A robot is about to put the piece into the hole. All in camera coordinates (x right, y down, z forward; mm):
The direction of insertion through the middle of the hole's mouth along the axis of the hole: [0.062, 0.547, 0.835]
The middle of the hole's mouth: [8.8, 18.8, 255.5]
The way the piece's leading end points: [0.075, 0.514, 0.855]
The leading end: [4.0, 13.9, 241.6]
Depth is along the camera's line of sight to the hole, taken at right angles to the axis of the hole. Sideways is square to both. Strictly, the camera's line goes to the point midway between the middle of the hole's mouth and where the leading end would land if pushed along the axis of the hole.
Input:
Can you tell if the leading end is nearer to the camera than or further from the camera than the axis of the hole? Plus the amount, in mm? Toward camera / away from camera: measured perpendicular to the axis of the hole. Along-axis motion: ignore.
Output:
Nearer, 3.4 mm

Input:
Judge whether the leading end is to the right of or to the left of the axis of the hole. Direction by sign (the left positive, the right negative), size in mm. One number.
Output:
4.1

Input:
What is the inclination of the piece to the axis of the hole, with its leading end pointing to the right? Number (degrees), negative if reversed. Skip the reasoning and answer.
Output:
1

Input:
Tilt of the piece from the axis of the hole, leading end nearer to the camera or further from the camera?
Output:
Further
